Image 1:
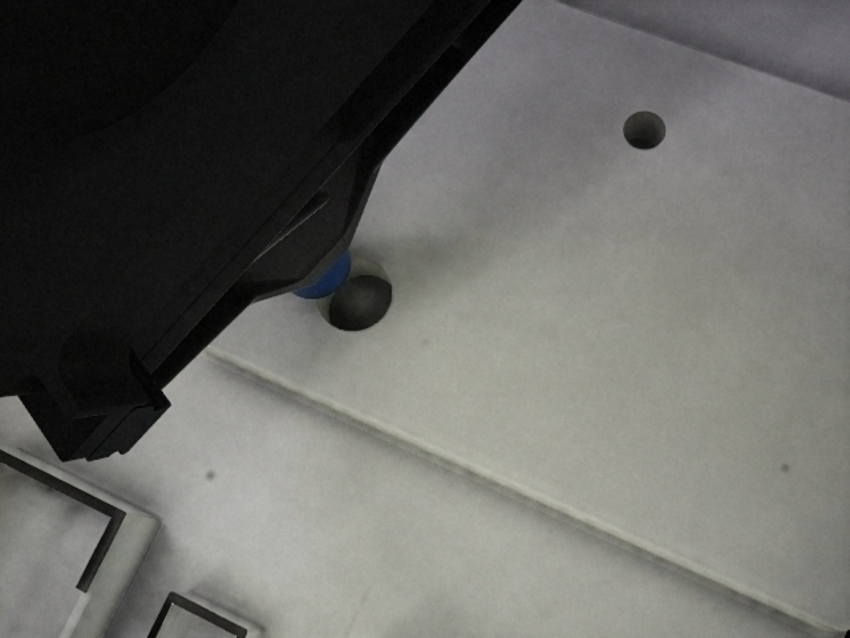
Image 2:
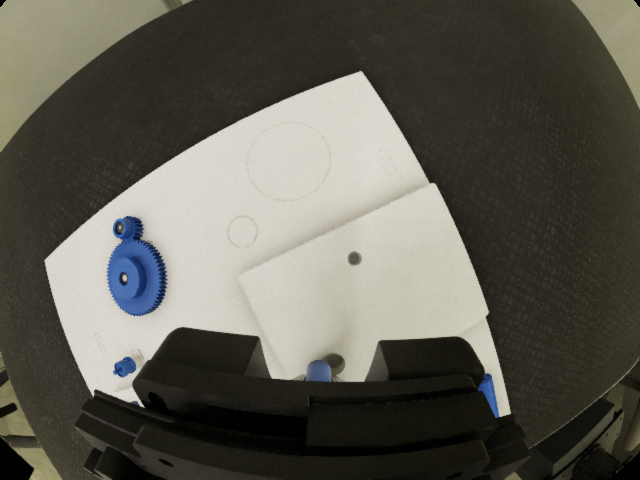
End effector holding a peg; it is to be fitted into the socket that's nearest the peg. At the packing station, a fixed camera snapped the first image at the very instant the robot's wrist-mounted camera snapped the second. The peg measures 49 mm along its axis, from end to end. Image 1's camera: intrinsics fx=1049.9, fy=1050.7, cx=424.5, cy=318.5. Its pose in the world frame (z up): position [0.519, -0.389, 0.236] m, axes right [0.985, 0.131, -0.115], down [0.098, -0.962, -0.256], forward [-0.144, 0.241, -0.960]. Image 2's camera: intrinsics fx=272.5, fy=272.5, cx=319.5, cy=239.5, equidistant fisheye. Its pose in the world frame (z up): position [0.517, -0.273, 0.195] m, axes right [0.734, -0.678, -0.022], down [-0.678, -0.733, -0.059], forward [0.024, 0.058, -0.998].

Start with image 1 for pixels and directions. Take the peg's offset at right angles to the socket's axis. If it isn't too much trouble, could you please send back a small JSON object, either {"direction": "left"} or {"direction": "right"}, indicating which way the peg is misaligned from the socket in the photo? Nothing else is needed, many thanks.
{"direction": "left"}

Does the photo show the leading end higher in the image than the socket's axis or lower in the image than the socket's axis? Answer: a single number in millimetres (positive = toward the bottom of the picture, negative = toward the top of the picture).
-5.5
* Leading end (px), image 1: (314, 264)
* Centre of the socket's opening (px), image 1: (353, 293)
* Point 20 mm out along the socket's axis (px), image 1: (335, 265)
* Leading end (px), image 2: (318, 370)
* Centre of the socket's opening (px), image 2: (332, 364)
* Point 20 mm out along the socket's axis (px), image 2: (333, 376)
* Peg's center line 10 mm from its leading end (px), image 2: (318, 376)
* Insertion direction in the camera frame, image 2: [0.02, 0.06, 1.00]
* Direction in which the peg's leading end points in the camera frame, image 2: [0.01, 0.07, 1.00]
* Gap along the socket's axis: 4.5 mm
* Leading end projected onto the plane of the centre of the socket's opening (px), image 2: (318, 367)
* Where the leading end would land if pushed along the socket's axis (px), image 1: (319, 270)

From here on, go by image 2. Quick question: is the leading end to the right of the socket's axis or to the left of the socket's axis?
Left

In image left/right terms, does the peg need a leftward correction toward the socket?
No
